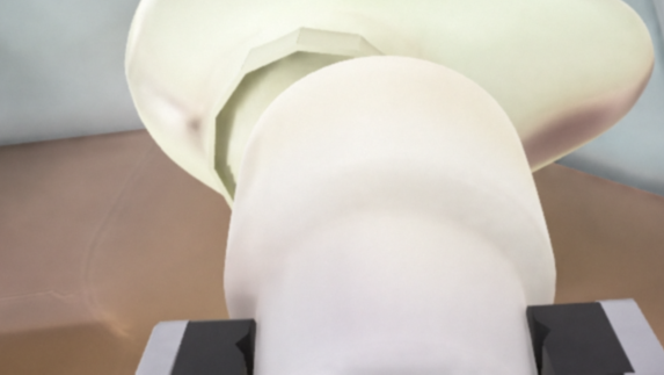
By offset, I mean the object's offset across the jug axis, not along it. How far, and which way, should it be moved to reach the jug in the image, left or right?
13.9 mm left
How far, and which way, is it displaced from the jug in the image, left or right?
13.9 mm right
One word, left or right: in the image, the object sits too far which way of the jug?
right
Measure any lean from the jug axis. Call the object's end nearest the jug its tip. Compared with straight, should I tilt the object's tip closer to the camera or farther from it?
Farther from the camera.
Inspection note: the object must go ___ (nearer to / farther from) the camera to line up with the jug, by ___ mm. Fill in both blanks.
Farther from, 1.2 mm
